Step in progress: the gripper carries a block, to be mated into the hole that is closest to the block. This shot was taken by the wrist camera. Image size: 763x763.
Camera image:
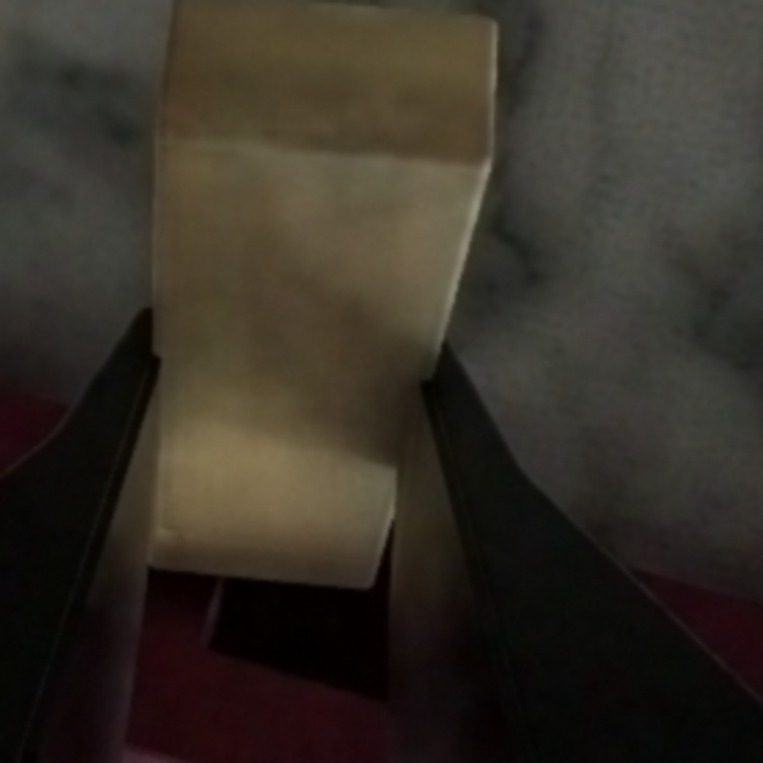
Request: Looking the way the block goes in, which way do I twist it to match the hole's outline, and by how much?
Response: Clockwise, 11°
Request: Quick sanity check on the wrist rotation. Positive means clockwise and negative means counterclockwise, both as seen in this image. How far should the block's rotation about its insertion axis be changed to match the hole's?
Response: 11°
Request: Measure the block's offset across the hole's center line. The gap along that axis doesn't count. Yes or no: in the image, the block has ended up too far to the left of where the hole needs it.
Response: Yes
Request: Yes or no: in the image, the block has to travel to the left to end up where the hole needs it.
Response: No
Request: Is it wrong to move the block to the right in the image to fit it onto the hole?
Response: No
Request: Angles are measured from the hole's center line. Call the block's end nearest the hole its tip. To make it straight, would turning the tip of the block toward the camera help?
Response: Yes
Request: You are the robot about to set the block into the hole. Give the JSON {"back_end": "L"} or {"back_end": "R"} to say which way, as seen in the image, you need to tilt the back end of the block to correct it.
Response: {"back_end": "R"}
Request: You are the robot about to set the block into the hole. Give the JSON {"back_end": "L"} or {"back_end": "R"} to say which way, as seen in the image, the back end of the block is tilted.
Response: {"back_end": "L"}
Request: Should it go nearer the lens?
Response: Yes
